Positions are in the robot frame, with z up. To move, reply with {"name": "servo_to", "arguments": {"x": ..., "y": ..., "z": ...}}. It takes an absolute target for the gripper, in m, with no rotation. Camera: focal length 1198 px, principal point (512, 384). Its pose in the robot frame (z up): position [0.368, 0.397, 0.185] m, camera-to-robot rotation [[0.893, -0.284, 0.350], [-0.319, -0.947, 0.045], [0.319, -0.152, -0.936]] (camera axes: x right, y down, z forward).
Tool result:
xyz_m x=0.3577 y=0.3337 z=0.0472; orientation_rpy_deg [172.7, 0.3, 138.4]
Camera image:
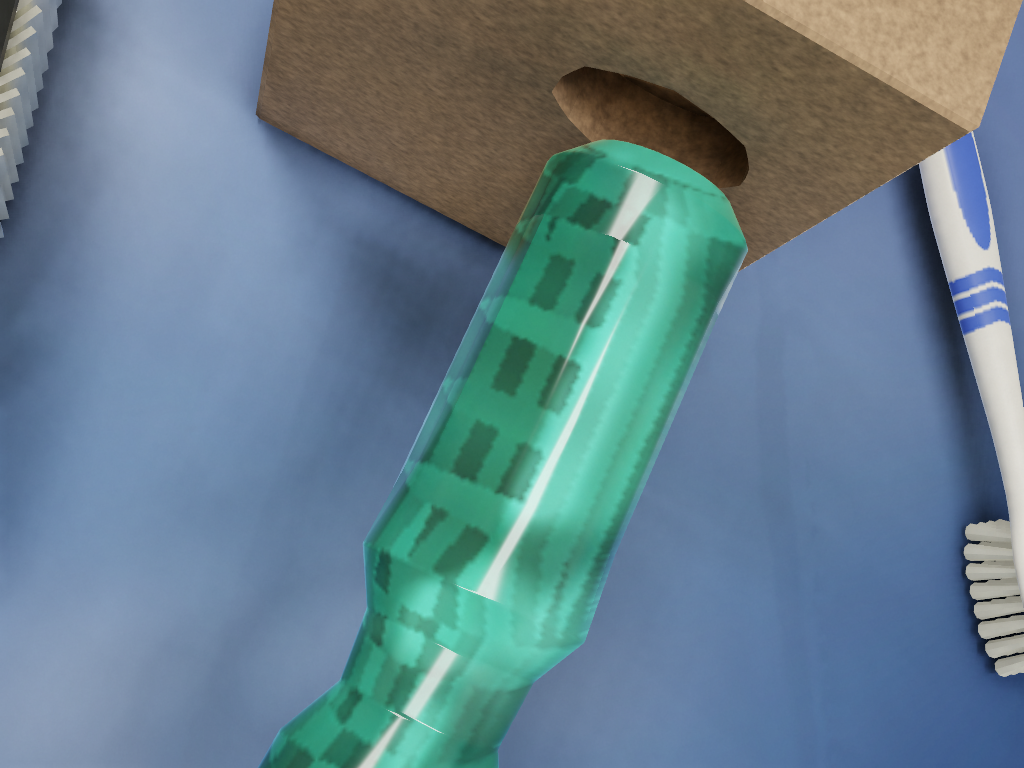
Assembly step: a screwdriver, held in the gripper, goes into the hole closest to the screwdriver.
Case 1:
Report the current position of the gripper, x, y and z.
x=0.3577 y=0.3337 z=0.0472
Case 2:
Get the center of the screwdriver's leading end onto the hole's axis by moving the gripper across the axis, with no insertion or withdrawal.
{"name": "servo_to", "arguments": {"x": 0.3573, "y": 0.3341, "z": 0.0386}}
